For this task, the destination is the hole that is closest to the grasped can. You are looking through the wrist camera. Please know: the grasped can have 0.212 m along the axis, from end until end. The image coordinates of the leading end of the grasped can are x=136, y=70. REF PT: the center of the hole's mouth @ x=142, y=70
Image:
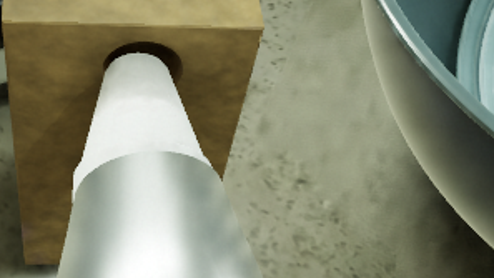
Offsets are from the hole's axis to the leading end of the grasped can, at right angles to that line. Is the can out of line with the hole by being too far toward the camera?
Yes
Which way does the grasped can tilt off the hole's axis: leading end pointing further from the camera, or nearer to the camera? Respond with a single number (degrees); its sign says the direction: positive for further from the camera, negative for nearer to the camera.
0
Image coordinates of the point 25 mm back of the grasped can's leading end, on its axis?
x=141, y=138
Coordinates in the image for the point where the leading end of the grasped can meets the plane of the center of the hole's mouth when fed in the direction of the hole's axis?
x=136, y=64
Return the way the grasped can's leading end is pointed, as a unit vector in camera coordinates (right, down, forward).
[-0.07, -0.84, 0.54]
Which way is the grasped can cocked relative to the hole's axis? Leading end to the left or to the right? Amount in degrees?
0°
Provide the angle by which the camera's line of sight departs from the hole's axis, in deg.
46°
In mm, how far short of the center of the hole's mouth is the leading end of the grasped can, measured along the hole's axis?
2.1 mm
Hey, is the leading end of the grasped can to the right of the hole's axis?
no
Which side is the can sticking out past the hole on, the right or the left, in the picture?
left
